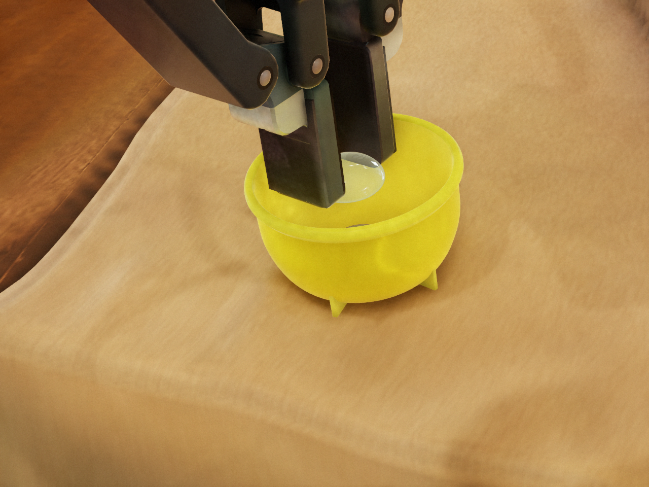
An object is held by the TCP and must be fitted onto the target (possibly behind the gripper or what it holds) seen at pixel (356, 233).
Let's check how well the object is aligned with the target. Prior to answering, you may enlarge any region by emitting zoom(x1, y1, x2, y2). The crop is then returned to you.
zoom(310, 130, 460, 280)
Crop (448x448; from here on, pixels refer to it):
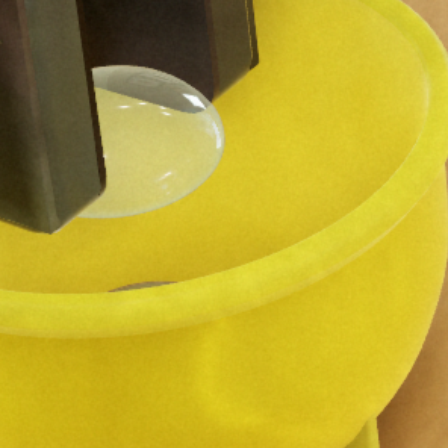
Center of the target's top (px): [138, 310]
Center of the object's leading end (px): [114, 168]
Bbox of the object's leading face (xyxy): [6, 109, 223, 230]
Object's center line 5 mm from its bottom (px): [110, 122]
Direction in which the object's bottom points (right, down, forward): [0.09, 0.81, 0.58]
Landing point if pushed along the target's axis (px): [138, 309]
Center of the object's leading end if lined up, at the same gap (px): [115, 169]
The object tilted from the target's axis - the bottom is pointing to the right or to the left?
Left
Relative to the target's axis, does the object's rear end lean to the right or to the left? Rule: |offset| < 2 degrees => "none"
Right
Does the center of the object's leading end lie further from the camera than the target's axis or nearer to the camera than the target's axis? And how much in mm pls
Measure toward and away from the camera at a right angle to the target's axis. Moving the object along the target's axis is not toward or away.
Further, 0.2 mm
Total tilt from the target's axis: 3 degrees
